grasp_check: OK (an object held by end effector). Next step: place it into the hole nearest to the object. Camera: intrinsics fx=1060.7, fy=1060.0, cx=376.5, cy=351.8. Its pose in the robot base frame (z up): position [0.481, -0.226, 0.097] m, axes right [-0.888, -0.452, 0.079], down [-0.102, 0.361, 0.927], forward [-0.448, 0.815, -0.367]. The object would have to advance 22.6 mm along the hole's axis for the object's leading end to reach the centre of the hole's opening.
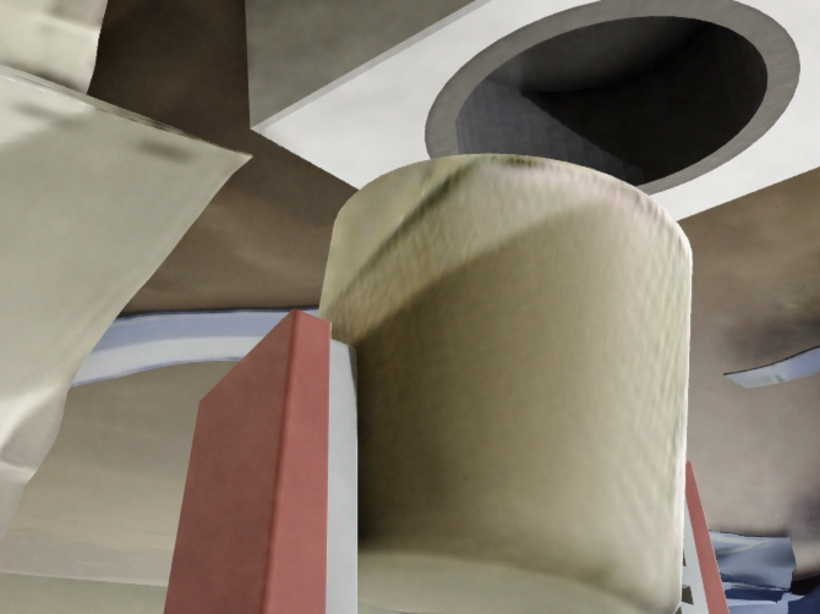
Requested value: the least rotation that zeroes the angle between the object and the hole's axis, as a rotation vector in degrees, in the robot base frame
[5, -11, 0]

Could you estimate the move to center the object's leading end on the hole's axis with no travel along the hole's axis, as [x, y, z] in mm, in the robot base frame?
[-19.9, 2.5, 0.0]

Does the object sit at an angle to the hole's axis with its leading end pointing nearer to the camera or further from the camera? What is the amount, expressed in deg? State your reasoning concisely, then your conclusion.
If it were straight, the object would be seen about 64° from end-on
It's seen about 61° from end-on
Its tail end leans 64 - 61 = 3° nearer to the camera, so its leading end points further from the camera
=> further, 3 degrees

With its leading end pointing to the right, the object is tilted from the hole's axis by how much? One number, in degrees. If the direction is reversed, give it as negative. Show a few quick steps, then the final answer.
Leading end at (509, 246)
30 mm back along its center line: (480, 518)
If it were straight, that would be at (547, 520)
The difference has a component of 64.5 px to the left
At about 10.31 px/mm, that's 64.5 / 10.31 = 6.3 mm
Its tail end leans asin(6.3 / 30) = 12° that way, so its leading end points to the right
=> 12

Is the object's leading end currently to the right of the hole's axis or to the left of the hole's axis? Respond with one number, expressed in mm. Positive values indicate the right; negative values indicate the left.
-13.4

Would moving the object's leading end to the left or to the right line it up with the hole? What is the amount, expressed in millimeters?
right, 13.4 mm

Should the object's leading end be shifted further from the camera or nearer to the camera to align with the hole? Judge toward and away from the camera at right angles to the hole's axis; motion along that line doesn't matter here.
further

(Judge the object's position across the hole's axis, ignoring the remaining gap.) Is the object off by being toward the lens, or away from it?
Toward the lens, 14.9 mm.

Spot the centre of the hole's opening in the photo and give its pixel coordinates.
(607, 118)

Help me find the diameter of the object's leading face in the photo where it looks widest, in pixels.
357 px

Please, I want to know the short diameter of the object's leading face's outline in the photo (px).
173 px

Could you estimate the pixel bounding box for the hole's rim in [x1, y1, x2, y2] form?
[453, 16, 768, 196]

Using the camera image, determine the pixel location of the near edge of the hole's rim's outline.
(599, 22)

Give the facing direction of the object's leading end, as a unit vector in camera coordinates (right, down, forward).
[0.14, -0.92, 0.37]

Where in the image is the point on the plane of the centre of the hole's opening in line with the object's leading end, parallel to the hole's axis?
(484, 72)

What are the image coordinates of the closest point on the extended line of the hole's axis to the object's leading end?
(637, 280)
